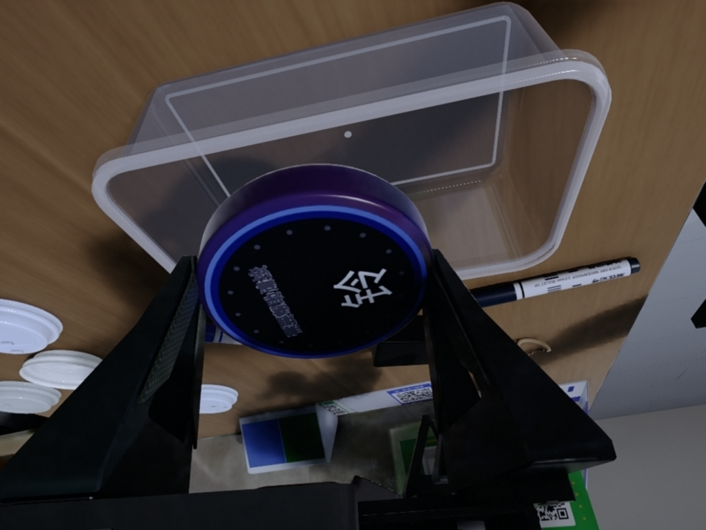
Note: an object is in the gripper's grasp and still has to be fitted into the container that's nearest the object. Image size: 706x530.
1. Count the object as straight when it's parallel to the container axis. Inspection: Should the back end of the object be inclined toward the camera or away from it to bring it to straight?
The back end should be inclined 15° away from the camera.
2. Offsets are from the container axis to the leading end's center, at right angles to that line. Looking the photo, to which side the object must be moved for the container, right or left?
Right
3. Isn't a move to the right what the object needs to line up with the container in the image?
Yes
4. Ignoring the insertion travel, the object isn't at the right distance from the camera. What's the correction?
Move it farther from the camera.
